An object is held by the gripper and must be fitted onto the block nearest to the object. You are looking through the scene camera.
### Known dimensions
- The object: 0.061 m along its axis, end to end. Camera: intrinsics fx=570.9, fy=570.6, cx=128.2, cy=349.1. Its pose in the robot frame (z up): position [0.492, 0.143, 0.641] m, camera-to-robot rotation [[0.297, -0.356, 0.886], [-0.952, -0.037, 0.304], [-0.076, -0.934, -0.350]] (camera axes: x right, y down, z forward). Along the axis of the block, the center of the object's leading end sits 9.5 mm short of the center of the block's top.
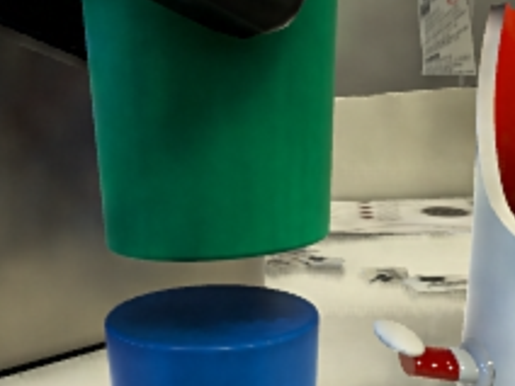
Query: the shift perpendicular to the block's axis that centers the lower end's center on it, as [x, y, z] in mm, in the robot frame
[-1.5, 0.8, 0.0]
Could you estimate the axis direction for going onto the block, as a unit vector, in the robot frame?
[0.00, 0.00, -1.00]
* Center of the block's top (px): [208, 309]
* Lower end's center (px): [214, 239]
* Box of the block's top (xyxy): [104, 283, 320, 347]
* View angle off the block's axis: 73 degrees
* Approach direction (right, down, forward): [0.08, 0.93, 0.35]
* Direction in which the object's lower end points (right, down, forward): [0.09, 0.94, 0.34]
